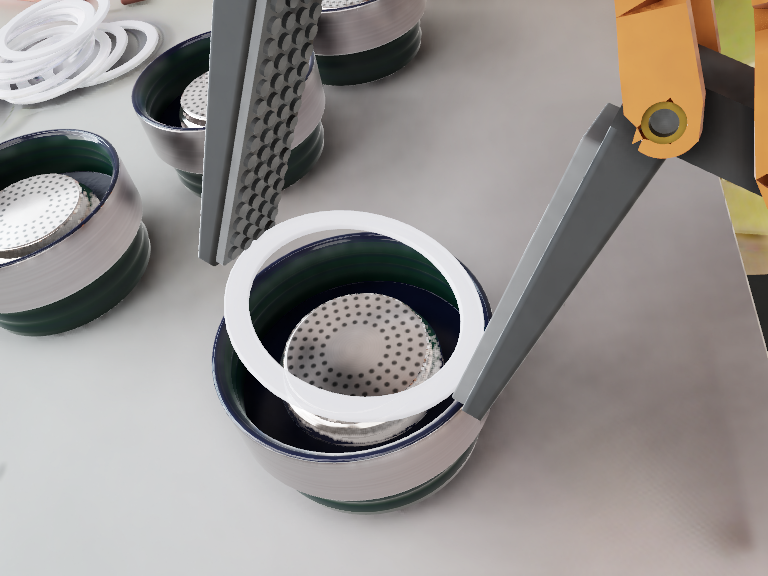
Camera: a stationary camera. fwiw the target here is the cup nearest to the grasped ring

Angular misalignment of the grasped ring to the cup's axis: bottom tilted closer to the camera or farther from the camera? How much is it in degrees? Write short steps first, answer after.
Bottom at (356, 307)
10 mm back along its center line: (363, 279)
If it were straight, that would be at (348, 278)
The difference has a component of 3.6 px closer to the camera
At about 3.37 px/mm, that's 3.6 / 3.37 = 1.1 mm
Its upper end leans asin(1.1 / 10) = 6° that way, so its bottom points farther from the camera
Answer: 6° farther
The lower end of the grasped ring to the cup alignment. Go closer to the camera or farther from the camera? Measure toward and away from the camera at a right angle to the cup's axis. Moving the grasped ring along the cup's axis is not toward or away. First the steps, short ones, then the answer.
Bottom at (356, 307), cup at (350, 331)
Gap along the axis ≈ 9.9 mm
Pushed straight in, it lands at (363, 333)
Its miss has a component of 6.0 px closer to the camera
Scale that way ≈ 3.27 px/mm
Offset = 6.0 / 3.27 = 1.8 mm
Answer: farther
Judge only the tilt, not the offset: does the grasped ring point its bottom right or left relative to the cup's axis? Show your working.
Bottom at (356, 307)
10 mm back along its center line: (363, 279)
If it were straight, that would be at (348, 278)
The difference has a component of 13.5 px right
At about 4.62 px/mm, that's 13.5 / 4.62 = 2.9 mm
Its upper end leans asin(2.9 / 10) = 17° that way, so its bottom points left
Answer: left
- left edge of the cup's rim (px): (217, 370)
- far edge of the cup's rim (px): (324, 241)
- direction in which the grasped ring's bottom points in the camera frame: [-0.17, 0.63, 0.76]
